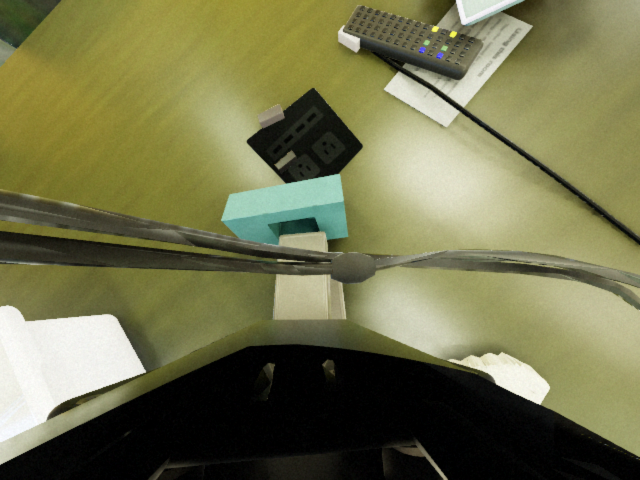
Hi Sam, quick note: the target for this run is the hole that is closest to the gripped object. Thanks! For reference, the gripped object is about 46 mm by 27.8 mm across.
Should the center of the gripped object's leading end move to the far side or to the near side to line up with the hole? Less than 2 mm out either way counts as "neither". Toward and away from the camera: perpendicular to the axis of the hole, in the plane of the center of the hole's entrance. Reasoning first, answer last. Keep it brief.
Leading end at (304, 239), hole at (295, 229)
Gap along the axis ≈ 6.9 mm
Pushed straight in, it lands at (304, 233)
Its miss has a component of 3.8 px to the far side
Scale that way ≈ 0.56 px/mm
Offset = 3.8 / 0.56 = 6.8 mm
Answer: Near side

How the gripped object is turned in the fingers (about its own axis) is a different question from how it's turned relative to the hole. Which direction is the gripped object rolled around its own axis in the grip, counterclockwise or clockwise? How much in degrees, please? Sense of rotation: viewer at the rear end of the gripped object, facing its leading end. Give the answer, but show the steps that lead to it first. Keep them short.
Across its leading end, its midline runs from (283, 240) to (326, 237)
Square in the fingers, that would run from (282, 238) to (326, 239)
So it's rolled about 12° counterclockwise
Answer: Counterclockwise, 12°

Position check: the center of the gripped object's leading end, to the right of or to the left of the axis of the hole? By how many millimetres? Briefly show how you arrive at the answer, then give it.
Leading end at (304, 239), hole at (295, 229)
Gap along the axis ≈ 6.9 mm
Pushed straight in, it lands at (304, 233)
Its miss has a component of 9.6 px right
Scale that way ≈ 0.96 px/mm
Offset = 9.6 / 0.96 = 10.0 mm
Answer: Right, 10.0 mm

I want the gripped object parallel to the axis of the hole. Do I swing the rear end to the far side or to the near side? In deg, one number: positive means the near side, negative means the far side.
6

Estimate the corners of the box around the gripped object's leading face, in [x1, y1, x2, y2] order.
[279, 230, 327, 246]

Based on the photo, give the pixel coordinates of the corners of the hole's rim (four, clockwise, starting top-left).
(266, 224), (314, 216), (320, 234), (278, 240)

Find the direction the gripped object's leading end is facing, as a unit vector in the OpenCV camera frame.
[-0.03, -0.89, 0.45]

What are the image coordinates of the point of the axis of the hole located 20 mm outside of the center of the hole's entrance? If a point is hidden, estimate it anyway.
(294, 246)

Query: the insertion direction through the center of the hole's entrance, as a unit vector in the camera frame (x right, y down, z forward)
[-0.03, -0.84, 0.54]
